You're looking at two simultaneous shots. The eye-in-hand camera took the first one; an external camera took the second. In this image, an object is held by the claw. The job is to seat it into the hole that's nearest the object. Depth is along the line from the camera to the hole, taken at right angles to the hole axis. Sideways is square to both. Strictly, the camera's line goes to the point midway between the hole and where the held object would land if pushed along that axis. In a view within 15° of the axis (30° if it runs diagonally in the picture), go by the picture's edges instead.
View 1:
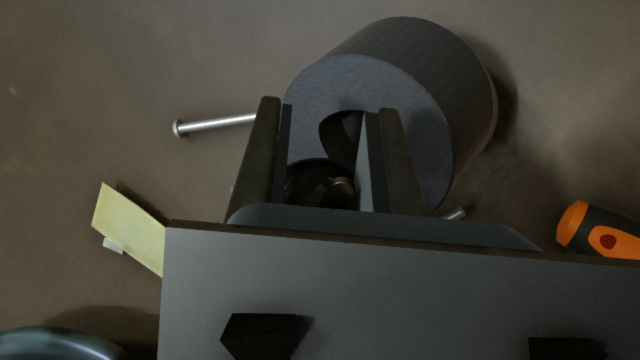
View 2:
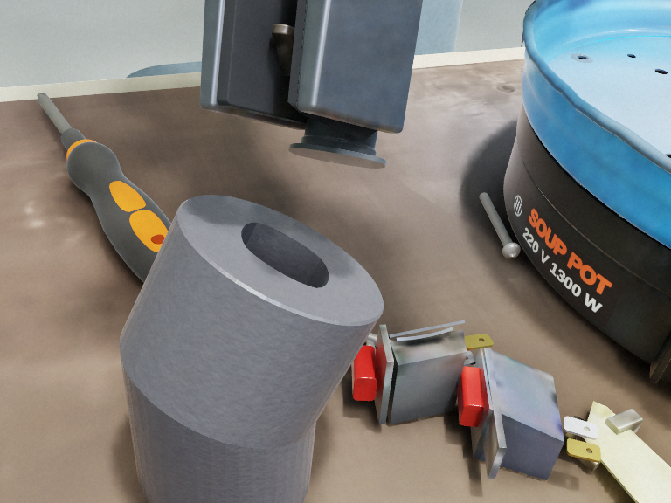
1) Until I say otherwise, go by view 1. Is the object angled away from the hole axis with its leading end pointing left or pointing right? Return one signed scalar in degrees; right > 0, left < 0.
-23

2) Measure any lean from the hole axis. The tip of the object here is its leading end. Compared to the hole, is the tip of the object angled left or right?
Left.

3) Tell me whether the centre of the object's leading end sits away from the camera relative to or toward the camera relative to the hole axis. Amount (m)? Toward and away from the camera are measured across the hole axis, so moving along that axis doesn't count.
away, 0.0001 m
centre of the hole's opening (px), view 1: [361, 148]
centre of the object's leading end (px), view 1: [318, 192]
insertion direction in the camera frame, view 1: [0.46, -0.46, 0.76]
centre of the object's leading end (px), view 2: [336, 158]
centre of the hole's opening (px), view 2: [285, 253]
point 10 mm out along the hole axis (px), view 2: [305, 216]
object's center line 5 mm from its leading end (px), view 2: [340, 135]
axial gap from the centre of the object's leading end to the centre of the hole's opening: 0.0246 m
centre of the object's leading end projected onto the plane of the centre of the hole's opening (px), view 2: [285, 253]
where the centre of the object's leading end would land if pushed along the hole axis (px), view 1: [361, 149]

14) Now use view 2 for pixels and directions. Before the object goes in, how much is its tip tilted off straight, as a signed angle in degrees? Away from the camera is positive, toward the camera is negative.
-18°

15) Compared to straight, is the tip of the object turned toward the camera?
Yes
